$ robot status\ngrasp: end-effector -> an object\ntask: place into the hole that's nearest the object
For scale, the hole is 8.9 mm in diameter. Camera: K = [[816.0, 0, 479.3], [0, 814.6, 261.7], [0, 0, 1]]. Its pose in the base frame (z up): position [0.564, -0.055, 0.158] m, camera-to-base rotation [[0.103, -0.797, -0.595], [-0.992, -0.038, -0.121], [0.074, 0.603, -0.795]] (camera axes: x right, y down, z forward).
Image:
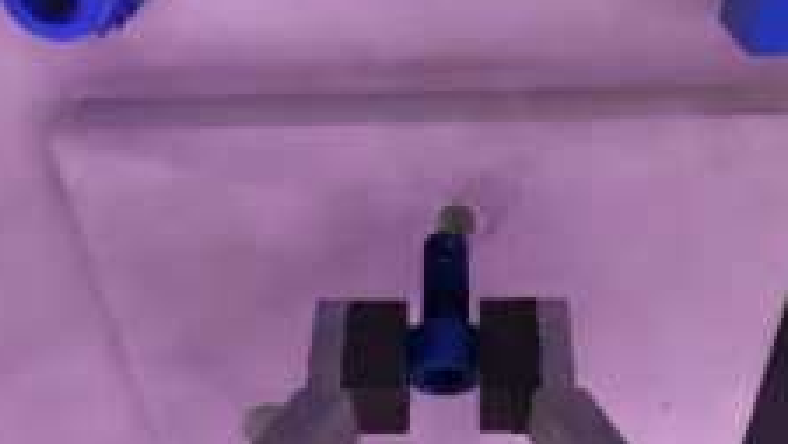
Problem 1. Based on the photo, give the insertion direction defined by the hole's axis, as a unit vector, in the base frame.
[0.00, 0.00, -1.00]
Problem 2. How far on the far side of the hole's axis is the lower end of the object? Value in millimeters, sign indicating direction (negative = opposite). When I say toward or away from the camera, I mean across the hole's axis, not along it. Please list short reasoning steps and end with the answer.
Leading end at (445, 243), hole at (456, 223)
Gap along the axis ≈ 17.8 mm
Pushed straight in, it lands at (441, 191)
Its miss has a component of 32.9 px toward the camera
Scale that way ≈ 4.16 px/mm
Offset = 32.9 / 4.16 = 7.9 mm
So: -7.9
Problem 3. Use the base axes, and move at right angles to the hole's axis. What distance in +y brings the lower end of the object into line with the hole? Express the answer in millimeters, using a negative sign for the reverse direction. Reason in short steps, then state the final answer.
Move right ≈ 2.3 mm, along [0.15, -0.99, 0.00]
Move away from the camera ≈ 7.9 mm, along [-0.99, -0.15, 0.00]
y: 2.3 × -0.99 + 7.9 × -0.15 = -3.5 mm
So: -3.5
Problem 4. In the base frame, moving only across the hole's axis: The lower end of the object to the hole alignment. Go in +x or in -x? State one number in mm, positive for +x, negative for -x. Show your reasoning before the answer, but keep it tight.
Move right ≈ 2.3 mm, along [0.15, -0.99, 0.00]
Move away from the camera ≈ 7.9 mm, along [-0.99, -0.15, 0.00]
x: 2.3 × 0.15 + 7.9 × -0.99 = -7.5 mm
So: -7.5
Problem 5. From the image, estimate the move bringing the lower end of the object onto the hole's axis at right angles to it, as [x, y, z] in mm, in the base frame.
[-7.5, -3.5, 0.0]
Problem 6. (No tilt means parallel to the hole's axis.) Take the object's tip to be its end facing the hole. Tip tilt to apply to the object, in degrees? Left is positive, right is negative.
+4°
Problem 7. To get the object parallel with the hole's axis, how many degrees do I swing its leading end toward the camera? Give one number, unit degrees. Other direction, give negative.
-15
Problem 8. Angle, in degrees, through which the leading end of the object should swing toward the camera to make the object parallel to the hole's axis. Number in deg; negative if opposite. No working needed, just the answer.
-15
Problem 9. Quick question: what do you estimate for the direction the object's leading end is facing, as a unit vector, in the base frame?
[0.27, -0.03, -0.96]
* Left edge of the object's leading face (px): (422, 244)
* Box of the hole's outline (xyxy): [434, 204, 478, 240]
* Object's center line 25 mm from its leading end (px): (443, 363)
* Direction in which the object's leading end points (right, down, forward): [-0.01, -0.79, 0.61]
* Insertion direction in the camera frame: [-0.07, -0.60, 0.79]
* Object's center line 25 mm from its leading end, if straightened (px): (452, 336)
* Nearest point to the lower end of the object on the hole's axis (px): (460, 276)
